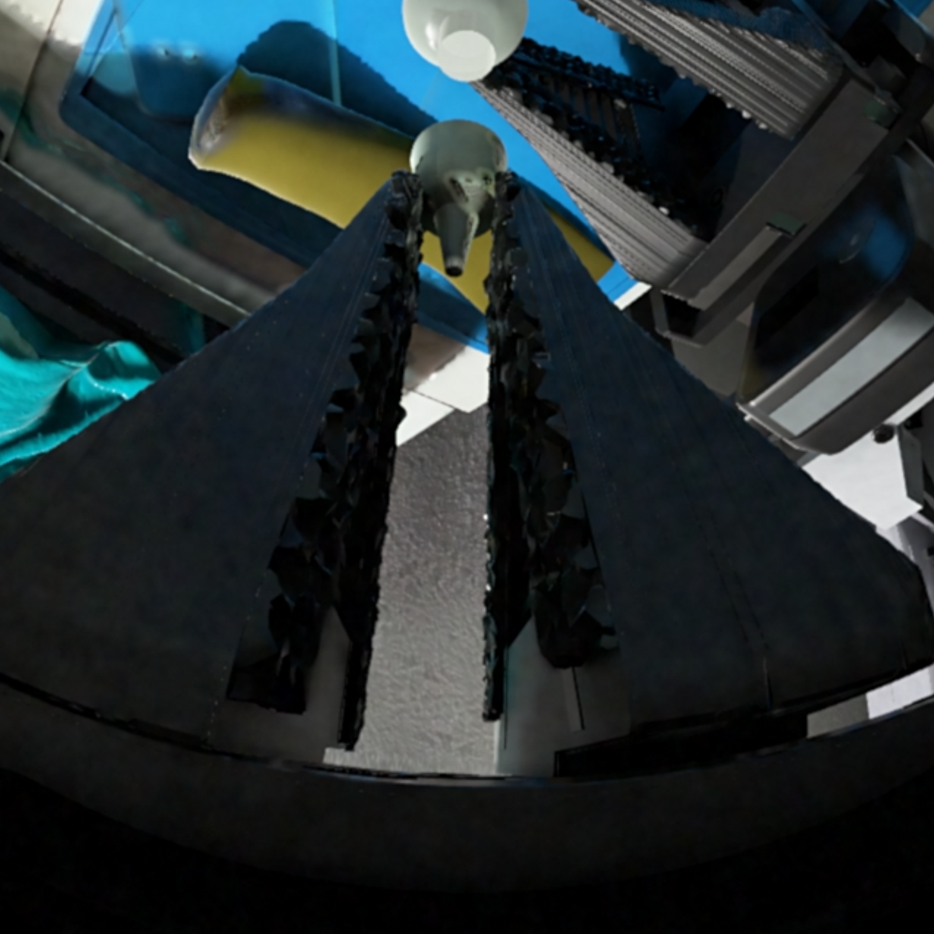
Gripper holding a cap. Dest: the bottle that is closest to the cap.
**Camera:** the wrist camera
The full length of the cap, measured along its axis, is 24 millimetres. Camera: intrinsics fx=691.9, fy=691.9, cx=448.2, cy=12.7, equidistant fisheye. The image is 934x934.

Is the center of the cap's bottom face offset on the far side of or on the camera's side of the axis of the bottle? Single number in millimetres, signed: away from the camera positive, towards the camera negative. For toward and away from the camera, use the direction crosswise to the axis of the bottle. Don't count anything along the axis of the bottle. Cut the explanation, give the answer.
2.9
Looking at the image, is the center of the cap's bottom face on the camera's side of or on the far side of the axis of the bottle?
far side
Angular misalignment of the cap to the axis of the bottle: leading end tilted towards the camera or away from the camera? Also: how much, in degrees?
towards, 1°
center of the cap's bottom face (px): (459, 157)
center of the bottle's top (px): (466, 56)
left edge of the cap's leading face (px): (411, 154)
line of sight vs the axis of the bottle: 29°
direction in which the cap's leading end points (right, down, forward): [0.05, -0.45, 0.89]
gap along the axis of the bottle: 26.8 mm
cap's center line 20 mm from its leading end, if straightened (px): (454, 248)
